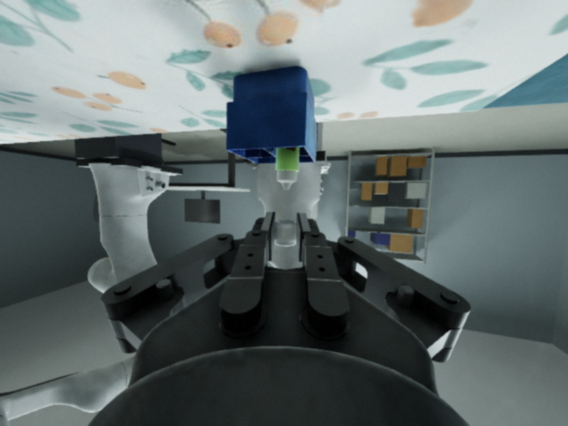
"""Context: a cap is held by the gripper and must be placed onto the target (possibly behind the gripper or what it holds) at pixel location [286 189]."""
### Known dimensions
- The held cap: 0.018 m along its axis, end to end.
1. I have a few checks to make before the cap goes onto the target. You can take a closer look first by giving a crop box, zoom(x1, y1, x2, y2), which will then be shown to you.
zoom(240, 160, 340, 260)
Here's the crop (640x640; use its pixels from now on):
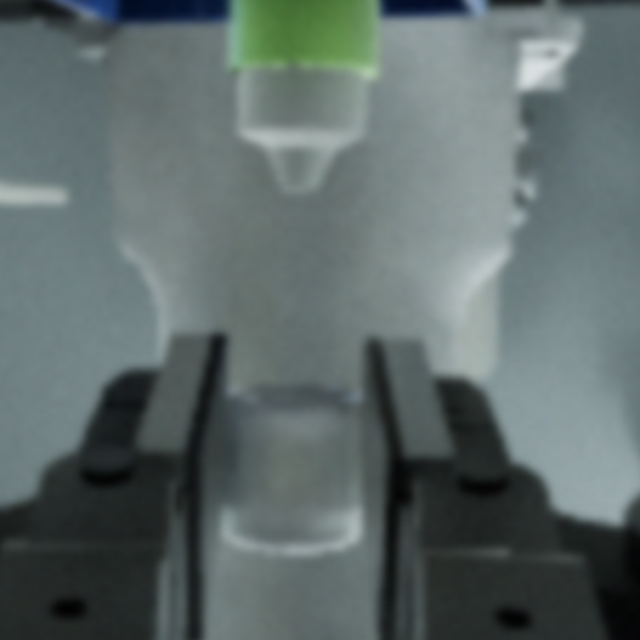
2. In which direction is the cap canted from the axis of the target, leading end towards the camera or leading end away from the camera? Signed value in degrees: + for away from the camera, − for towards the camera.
-1
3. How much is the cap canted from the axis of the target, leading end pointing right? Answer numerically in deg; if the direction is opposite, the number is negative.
0
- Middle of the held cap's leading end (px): (294, 393)
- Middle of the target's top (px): (299, 188)
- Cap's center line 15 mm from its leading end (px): (291, 510)
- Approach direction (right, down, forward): [0.02, -1.00, -0.08]
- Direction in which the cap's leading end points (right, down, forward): [0.02, -1.00, -0.09]
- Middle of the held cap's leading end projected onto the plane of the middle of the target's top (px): (299, 189)
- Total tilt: 1°
